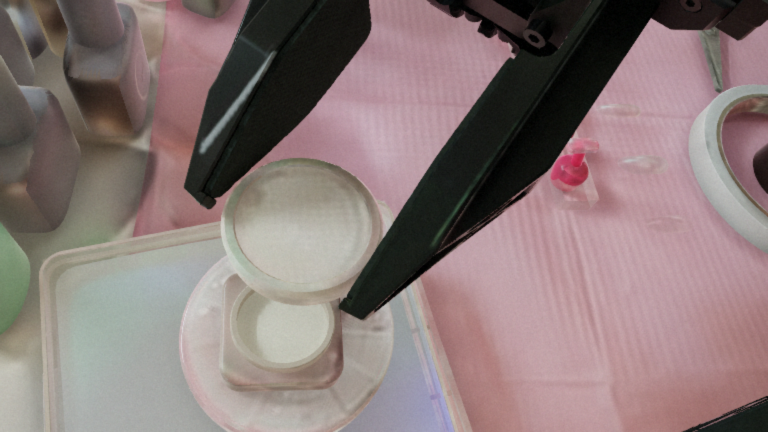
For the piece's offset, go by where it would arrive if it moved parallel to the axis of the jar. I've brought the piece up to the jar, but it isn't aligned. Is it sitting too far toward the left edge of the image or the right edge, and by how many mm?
The right edge, 3 mm
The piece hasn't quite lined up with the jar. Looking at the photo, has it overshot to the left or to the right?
It has overshot to the right.
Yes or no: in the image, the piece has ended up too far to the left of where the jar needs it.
No
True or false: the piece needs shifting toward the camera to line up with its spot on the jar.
True
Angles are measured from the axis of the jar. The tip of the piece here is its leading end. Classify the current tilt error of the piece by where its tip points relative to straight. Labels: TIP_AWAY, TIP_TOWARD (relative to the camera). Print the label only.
TIP_AWAY
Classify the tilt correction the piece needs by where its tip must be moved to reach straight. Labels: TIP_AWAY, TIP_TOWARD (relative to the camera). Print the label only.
TIP_TOWARD
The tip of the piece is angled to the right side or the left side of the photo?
It is angled to the right side.
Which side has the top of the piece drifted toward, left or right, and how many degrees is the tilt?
Left, 3°
